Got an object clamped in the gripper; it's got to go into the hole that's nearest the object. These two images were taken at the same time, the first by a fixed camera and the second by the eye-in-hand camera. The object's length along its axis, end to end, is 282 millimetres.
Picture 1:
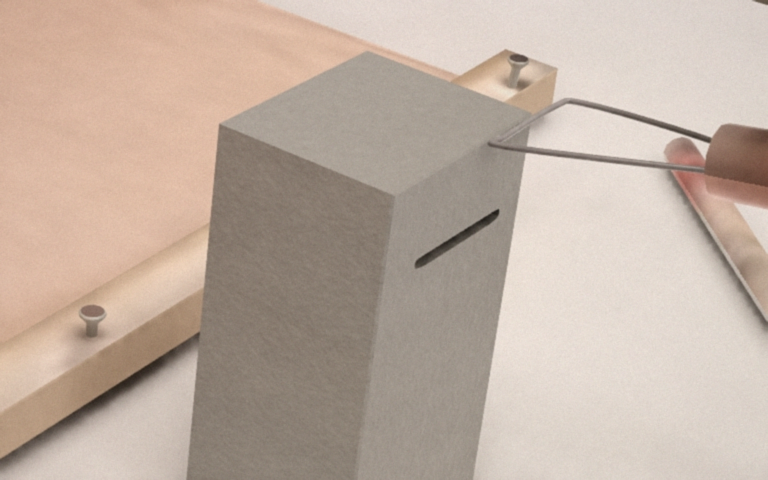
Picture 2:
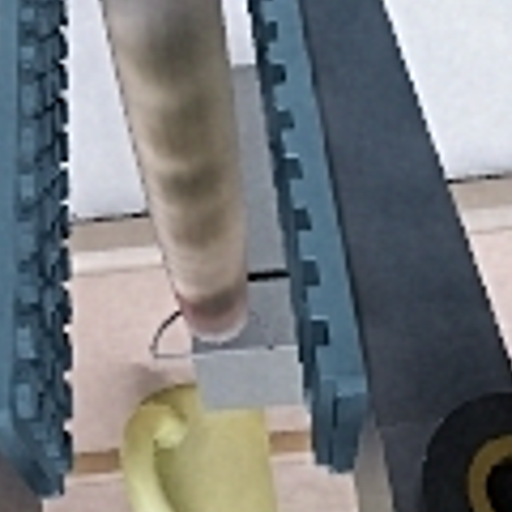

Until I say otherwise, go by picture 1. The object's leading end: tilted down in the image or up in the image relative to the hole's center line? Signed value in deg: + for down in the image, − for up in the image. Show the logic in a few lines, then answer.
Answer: Leading end at (523, 121)
50 mm back along its center line: (716, 156)
If it were straight, that would be at (713, 194)
The difference has a component of 35.7 px up in the image
At about 4.5 px/mm, that's 35.7 / 4.5 = 7.9 mm
Its tail end leans asin(7.9 / 50) = 9° that way, so its leading end points down in the image
=> 9
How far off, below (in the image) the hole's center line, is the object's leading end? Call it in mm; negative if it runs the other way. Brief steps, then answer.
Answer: Leading end at (523, 121), hole at (457, 239)
Gap along the axis ≈ 1.4 mm
Pushed straight in, it lands at (518, 119)
Its miss has a component of 133.2 px up in the image
Scale that way ≈ 4.3 px/mm
Offset = 133.2 / 4.3 = 31.0 mm
=> -31.0
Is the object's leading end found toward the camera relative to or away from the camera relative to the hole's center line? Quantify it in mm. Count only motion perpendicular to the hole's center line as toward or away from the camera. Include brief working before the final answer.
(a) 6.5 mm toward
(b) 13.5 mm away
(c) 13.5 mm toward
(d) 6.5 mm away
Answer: Picture 1: leading end at (523, 121), hole at (457, 239)
Picture 2: leading end at (215, 353), hole at (277, 274)
Let g be the gap along the axis, d the offset away from picture 1's camera, and s the offset downward in picture 1
s ≈ -31.0 mm
In picture 1 it looks 3.6 mm out along the axis: 0.91 g + 0.42 d + 0.01 s = 3.6
In picture 2 it looks -19.5 mm across the axis (right is positive): -0.9 d + 0.44 s = -19.5
Solving: g = 1.3 mm, d = 6.5 mm
=> d
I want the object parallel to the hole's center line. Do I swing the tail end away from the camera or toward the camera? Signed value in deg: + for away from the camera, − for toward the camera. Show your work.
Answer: If it were straight, the object would be seen about 66° from end-on
It's seen about 61° from end-on
Its tail end leans 66 - 61 = 5° toward the camera, so its leading end points away from the camera
=> 5
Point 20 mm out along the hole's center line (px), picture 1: (531, 269)
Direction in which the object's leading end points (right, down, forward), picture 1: [-0.83, -0.18, 0.53]
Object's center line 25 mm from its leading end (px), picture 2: (211, 333)
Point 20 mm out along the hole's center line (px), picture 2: (276, 243)
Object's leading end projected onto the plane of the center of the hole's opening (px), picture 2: (215, 355)
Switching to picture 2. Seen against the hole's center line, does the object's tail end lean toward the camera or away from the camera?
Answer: Toward
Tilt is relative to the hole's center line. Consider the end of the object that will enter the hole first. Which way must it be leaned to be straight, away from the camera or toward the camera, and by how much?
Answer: Toward the camera, 11°
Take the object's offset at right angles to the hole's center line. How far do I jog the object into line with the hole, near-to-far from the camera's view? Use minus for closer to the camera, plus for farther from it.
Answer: +23.5 mm
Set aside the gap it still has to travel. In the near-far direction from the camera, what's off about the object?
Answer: It's too near the camera.
